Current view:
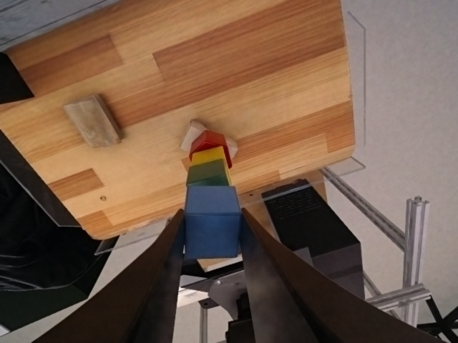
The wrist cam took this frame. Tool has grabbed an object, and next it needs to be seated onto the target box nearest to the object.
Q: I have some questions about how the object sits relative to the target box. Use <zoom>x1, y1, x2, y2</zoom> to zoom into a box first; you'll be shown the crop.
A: <zoom>140, 140, 260, 260</zoom>
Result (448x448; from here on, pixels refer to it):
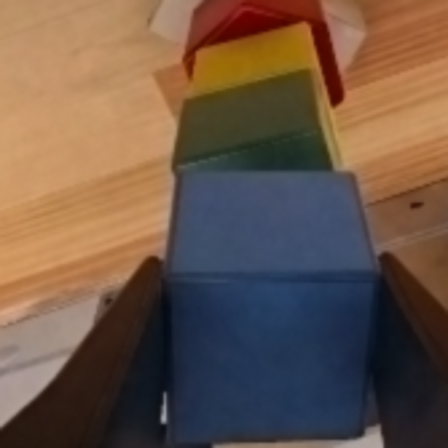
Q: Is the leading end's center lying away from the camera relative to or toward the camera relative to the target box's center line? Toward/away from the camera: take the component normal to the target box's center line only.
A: Toward
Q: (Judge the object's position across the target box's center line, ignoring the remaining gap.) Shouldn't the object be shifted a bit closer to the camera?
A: No
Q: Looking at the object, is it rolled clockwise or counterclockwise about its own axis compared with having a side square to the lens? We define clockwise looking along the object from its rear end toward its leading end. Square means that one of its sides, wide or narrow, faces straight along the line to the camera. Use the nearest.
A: Clockwise
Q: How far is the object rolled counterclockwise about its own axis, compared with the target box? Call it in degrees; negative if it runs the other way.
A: -16
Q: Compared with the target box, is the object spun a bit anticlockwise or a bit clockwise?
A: clockwise
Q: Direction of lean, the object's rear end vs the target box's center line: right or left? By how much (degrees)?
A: Right, 1 deg
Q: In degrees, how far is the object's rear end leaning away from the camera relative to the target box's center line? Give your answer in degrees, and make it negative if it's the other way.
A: 1
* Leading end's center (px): [264, 247]
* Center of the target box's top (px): [265, 209]
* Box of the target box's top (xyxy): [168, 127, 354, 284]
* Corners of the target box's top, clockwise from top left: [168, 165], [321, 127], [354, 250], [213, 284]
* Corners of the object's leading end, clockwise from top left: [174, 168], [357, 168], [344, 318], [179, 321]
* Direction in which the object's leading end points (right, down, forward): [-0.10, -0.45, 0.89]
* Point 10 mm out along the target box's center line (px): [265, 239]
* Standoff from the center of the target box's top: 20.1 mm
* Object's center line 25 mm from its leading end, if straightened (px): [267, 352]
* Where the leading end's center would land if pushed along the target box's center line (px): [263, 186]
